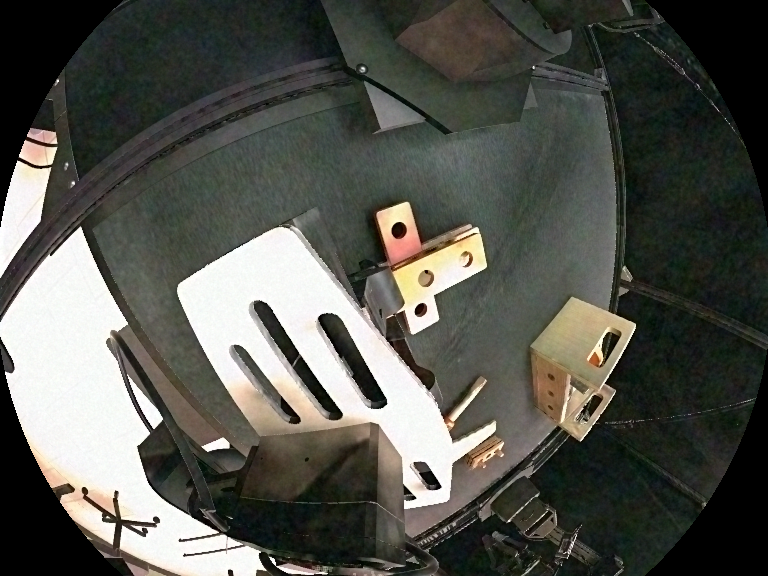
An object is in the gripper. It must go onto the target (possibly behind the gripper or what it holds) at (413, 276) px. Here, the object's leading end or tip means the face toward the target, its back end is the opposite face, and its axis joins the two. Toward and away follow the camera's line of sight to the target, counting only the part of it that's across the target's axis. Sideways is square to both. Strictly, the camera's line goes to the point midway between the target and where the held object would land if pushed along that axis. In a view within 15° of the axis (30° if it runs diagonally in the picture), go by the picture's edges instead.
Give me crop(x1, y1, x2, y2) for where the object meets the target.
crop(290, 120, 610, 440)
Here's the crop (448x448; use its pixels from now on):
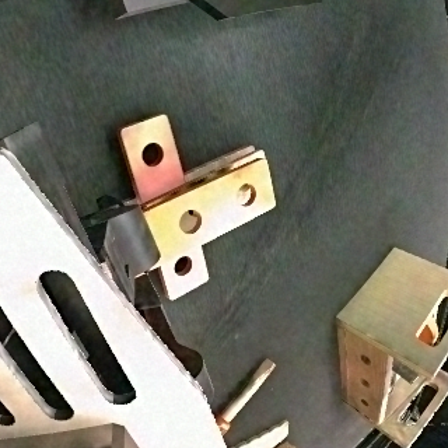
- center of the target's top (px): [172, 218]
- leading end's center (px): [185, 219]
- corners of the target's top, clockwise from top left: [38, 257], [264, 148], [271, 190], [61, 303]
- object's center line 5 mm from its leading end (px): [190, 221]
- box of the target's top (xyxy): [38, 148, 271, 303]
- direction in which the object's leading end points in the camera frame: [-0.32, -0.27, 0.91]
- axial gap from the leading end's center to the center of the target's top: 15 mm
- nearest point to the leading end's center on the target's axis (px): [187, 225]
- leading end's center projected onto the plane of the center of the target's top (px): [171, 212]

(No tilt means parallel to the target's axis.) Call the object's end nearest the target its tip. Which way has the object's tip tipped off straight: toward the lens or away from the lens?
Away from the lens, by 6°.

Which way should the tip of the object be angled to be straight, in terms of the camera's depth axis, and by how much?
Toward the camera, 6°

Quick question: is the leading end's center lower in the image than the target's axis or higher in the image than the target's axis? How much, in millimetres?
higher, 3 mm

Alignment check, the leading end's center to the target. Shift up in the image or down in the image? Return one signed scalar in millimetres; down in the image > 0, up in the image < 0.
3

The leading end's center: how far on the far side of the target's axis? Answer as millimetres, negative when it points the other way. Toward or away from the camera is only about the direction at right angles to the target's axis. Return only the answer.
-3
